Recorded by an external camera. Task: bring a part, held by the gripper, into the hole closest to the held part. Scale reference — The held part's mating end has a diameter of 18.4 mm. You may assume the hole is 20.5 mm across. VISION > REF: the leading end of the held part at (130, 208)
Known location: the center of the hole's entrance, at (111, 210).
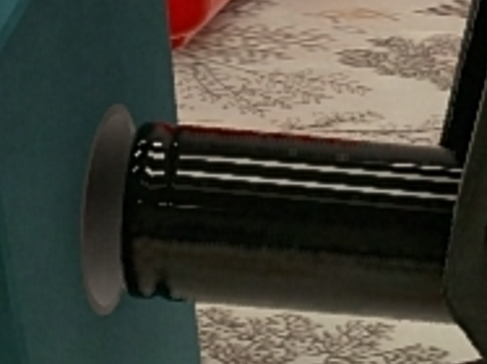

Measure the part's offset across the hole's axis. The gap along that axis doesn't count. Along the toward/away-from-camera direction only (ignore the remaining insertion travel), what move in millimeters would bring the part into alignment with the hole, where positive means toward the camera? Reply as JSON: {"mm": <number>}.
{"mm": -6.8}

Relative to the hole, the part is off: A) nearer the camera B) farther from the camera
A

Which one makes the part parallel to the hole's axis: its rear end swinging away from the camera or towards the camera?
Towards

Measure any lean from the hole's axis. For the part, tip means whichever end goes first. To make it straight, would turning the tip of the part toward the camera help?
No

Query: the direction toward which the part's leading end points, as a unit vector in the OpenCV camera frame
[-1.00, -0.09, -0.04]

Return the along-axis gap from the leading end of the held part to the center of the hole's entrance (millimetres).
3.9 mm

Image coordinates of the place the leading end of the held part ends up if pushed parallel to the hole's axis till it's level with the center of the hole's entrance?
(94, 205)
